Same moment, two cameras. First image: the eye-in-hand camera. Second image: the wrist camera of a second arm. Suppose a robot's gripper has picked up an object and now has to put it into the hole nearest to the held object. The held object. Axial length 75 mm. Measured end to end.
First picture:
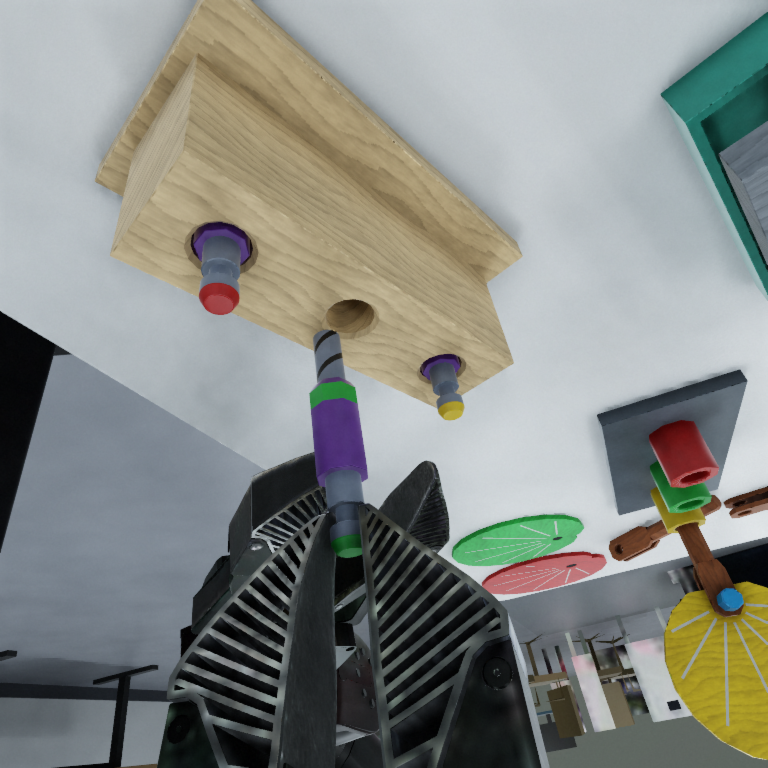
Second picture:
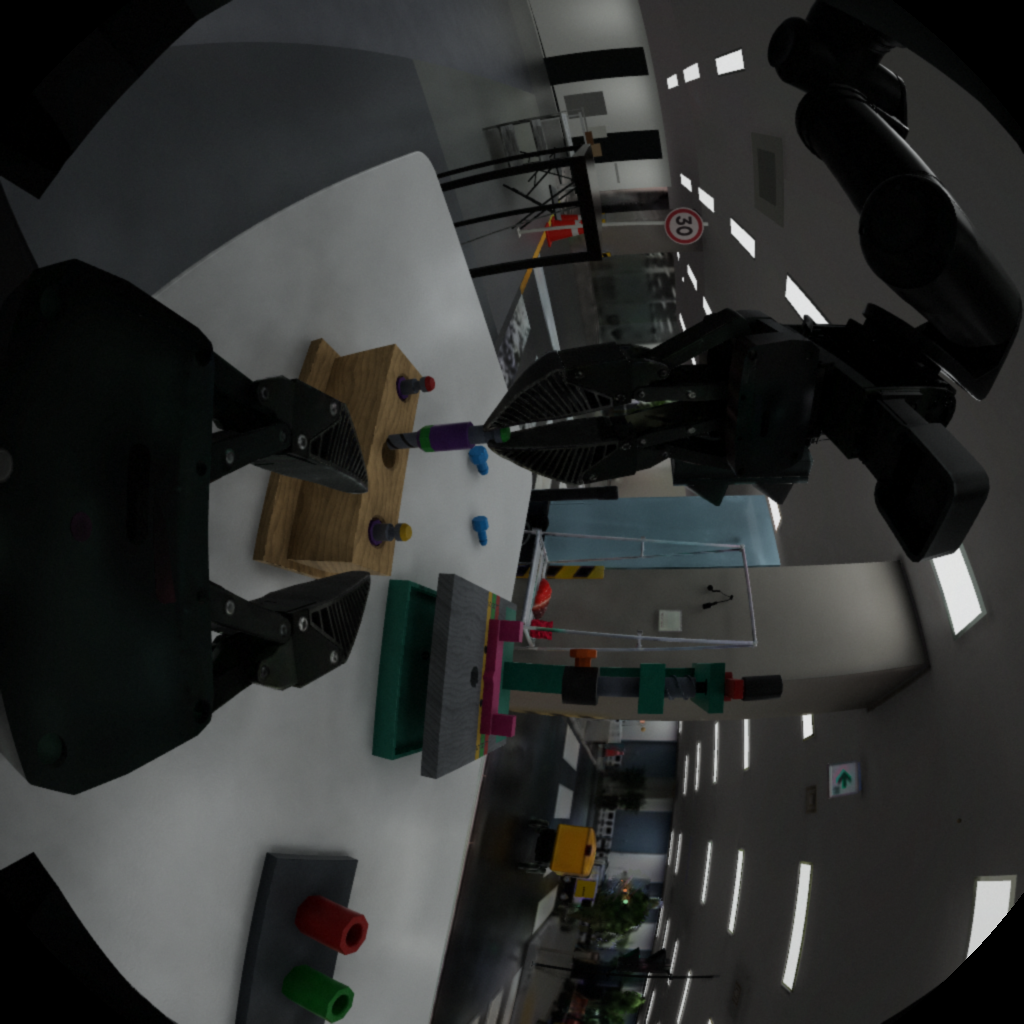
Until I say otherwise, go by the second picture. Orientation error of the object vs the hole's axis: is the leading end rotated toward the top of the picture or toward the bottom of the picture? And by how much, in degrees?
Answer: up, 1°

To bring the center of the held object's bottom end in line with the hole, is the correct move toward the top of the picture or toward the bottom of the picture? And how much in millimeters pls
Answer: down, 7.5 mm

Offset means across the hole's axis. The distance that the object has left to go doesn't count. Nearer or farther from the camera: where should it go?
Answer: farther

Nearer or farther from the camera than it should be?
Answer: nearer

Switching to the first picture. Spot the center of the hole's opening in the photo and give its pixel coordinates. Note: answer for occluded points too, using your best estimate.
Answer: (350, 320)

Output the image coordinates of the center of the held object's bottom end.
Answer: (325, 332)

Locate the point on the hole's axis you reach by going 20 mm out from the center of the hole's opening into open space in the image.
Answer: (357, 367)

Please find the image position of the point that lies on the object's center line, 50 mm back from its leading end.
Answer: (341, 465)

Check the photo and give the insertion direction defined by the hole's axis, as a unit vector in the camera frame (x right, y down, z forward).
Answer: [-0.14, -0.81, 0.57]

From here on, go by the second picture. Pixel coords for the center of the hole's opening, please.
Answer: (390, 454)

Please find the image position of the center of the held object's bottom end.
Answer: (386, 442)

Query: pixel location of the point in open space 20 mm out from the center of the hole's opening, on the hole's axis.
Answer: (419, 452)

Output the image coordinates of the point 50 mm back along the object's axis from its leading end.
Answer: (464, 435)

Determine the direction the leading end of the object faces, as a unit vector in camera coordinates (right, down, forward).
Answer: [-0.96, 0.01, 0.28]

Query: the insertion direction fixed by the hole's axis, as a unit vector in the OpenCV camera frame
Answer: [-0.96, 0.02, 0.29]

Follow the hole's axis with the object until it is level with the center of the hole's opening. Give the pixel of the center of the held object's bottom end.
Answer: (384, 442)

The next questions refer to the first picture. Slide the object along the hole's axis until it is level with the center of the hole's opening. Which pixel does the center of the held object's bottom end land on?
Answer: (325, 328)
